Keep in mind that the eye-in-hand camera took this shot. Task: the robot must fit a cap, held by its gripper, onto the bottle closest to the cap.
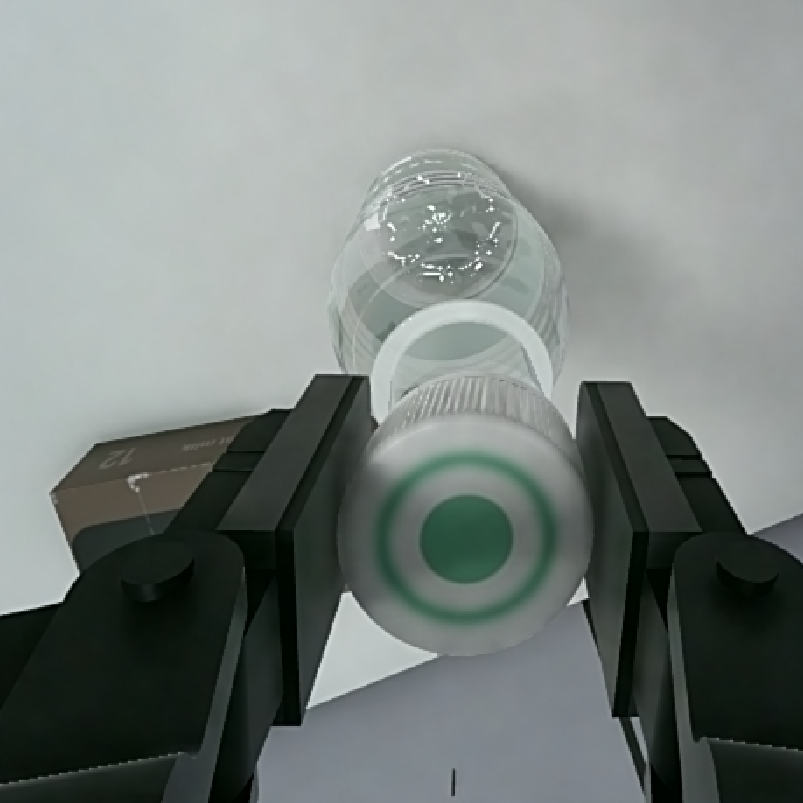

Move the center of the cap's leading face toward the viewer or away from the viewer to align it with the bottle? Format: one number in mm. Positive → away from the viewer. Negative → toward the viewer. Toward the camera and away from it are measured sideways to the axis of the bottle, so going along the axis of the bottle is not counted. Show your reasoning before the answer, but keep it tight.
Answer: Leading end at (474, 472), bottle at (471, 437)
Gap along the axis ≈ 7.0 mm
Pushed straight on, it lands at (470, 448)
Its miss has a component of 10.4 px away from the viewer
Scale that way ≈ 5.86 px/mm
Offset = 10.4 / 5.86 = 1.8 mm
So: -1.8
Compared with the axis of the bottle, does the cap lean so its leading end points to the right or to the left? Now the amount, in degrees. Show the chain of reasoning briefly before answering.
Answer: Leading end at (474, 472)
10 mm back along its center line: (471, 502)
If it were straight, that would be at (480, 513)
The difference has a component of 8.0 px to the left
At about 7.85 px/mm, that's 8.0 / 7.85 = 1.0 mm
Its rear end leans asin(1.0 / 10) = 6° that way, so its leading end points to the right
So: Right, 6 degrees
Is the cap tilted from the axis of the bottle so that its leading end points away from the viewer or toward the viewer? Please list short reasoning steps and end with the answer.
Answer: If it were straight, the cap would be seen about 31° from end-on
It's seen about 22° from end-on
Its rear end leans 31 - 22 = 9° toward the viewer, so its leading end points away from the viewer
So: Away
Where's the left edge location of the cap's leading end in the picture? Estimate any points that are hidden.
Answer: (369, 489)
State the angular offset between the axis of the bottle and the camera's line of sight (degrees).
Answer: 29 degrees
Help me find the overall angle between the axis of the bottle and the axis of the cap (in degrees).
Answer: 11 degrees
